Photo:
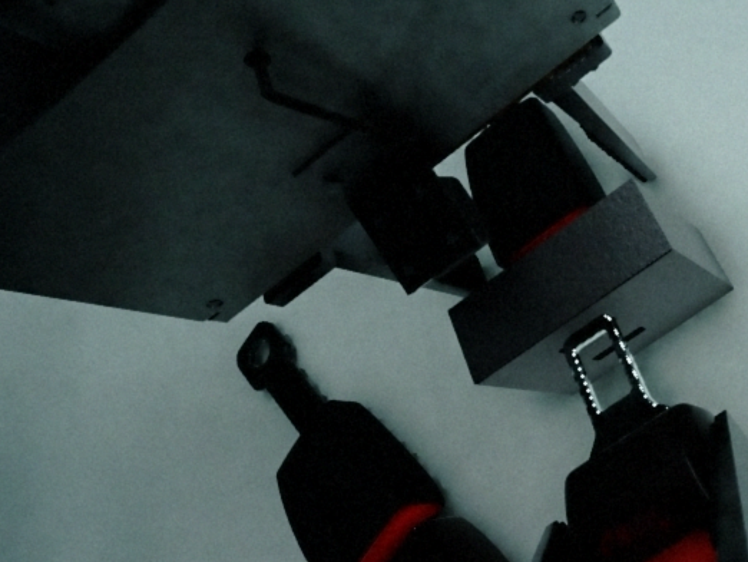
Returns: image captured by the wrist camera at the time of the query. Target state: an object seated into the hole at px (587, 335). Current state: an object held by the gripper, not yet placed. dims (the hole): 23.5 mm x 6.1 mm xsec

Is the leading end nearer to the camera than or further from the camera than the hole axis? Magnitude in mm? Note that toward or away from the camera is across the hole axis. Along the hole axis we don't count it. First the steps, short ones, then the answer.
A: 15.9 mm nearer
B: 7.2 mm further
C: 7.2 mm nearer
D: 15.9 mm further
Leading end at (585, 326), hole at (587, 335)
Gap along the axis ≈ 3.0 mm
Pushed straight in, it lands at (582, 319)
Its miss has a component of 17.0 px nearer to the camera
Scale that way ≈ 1.07 px/mm
Offset = 17.0 / 1.07 = 15.9 mm
Final answer: A
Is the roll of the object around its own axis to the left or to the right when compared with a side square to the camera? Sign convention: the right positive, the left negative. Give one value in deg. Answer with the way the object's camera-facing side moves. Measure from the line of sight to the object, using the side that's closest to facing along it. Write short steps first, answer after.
Across its leading end, its midline runs from (564, 341) to (607, 311)
Square to the camera, that would run from (559, 338) to (611, 315)
So it's rolled about 23° to the left
Final answer: -23
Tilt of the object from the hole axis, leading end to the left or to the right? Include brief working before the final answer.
Leading end at (585, 326)
50 mm back along its center line: (645, 468)
If it were straight, that would be at (652, 469)
The difference has a component of 5.5 px to the left
At about 3.45 px/mm, that's 5.5 / 3.45 = 1.6 mm
Its back end leans asin(1.6 / 50) = 2° that way, so its leading end points to the right
Final answer: Right
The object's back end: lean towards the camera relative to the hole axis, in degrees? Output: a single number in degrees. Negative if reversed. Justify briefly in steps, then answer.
If it were straight, the object would be seen about 69° from end-on
It's seen about 63° from end-on
Its back end leans 69 - 63 = 6° nearer to the camera, so its leading end points further from the camera
Final answer: 6
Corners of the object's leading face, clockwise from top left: (561, 340), (605, 310), (609, 312), (566, 342)
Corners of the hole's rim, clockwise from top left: (557, 352), (610, 316), (617, 318), (565, 353)
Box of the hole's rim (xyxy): [557, 316, 617, 353]
